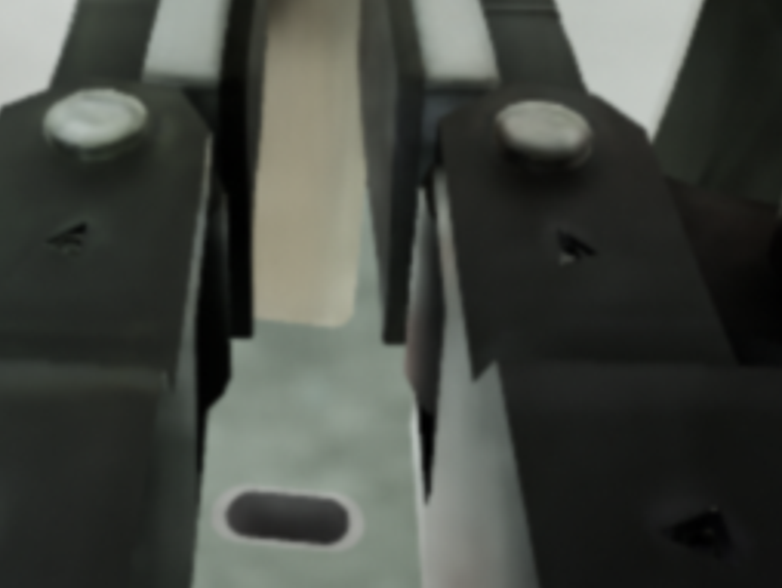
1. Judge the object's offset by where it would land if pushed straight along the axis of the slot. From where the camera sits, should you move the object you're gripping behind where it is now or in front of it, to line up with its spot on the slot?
In front

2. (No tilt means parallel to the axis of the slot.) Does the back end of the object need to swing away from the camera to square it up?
Yes

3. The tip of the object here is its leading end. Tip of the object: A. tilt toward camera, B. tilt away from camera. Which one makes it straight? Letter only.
A
